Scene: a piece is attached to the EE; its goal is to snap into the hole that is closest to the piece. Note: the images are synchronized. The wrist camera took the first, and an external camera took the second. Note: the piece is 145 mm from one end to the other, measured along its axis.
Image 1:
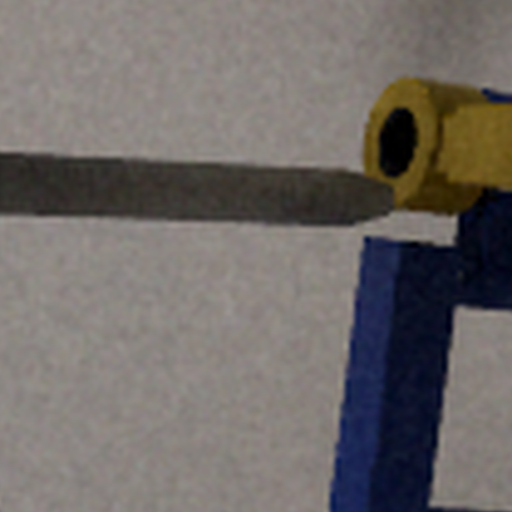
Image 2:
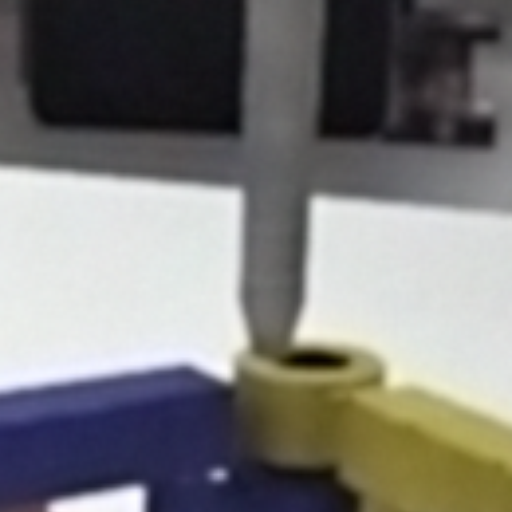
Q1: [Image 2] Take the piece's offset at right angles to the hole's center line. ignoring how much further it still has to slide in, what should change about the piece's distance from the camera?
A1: make it farther

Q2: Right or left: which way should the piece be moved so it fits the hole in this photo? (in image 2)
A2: right

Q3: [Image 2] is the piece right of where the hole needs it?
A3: no

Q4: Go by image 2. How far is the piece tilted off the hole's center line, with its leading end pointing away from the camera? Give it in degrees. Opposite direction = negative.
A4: 6
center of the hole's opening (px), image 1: (396, 142)
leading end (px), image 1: (385, 200)
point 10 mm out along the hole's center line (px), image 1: (315, 132)
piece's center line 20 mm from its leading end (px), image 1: (227, 193)
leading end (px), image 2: (269, 353)
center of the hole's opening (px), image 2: (310, 359)
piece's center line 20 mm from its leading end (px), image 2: (279, 133)
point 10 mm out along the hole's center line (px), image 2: (315, 251)
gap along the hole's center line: 1.9 mm
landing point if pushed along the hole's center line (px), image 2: (268, 374)
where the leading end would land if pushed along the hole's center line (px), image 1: (401, 202)

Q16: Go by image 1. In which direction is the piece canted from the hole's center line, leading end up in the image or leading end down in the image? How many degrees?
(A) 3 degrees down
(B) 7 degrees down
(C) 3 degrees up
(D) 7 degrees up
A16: C

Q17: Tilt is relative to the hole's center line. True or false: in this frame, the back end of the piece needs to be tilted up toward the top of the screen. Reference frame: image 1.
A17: True
